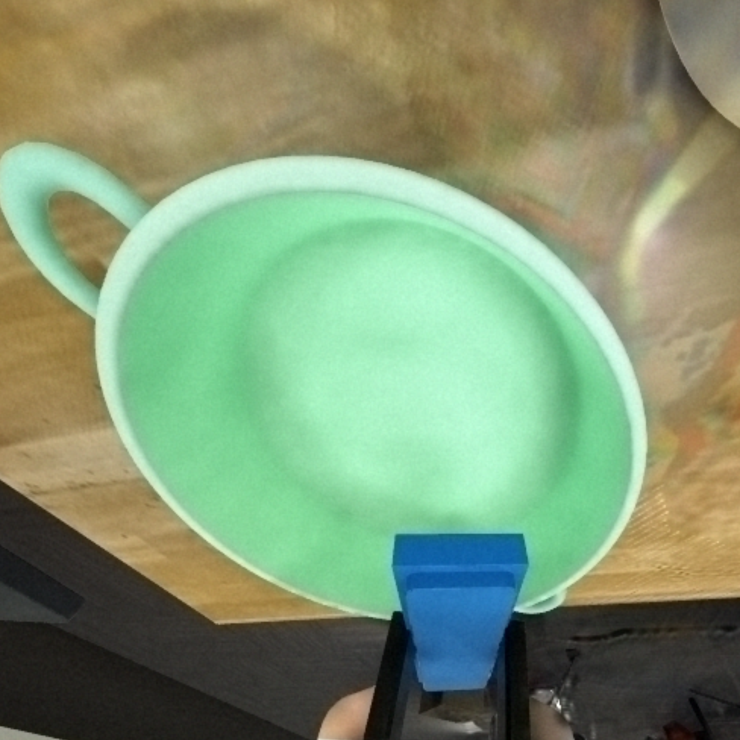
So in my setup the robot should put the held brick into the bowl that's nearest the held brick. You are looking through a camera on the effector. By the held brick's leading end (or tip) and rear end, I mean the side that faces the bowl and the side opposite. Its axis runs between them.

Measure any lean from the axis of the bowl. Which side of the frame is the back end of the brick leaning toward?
Right
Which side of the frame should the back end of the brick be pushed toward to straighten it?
Left
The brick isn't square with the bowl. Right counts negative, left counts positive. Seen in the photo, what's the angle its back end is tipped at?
-6°
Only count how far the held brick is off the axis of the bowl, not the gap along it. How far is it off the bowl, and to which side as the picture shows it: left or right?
26.8 mm to the right
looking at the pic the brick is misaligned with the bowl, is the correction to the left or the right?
to the left
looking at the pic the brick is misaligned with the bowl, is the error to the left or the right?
to the right
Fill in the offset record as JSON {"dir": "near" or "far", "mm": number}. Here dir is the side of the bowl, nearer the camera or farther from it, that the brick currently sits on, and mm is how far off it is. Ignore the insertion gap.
{"dir": "far", "mm": 27.5}
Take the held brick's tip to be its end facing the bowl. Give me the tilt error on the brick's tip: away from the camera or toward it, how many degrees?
Toward the camera, 3°
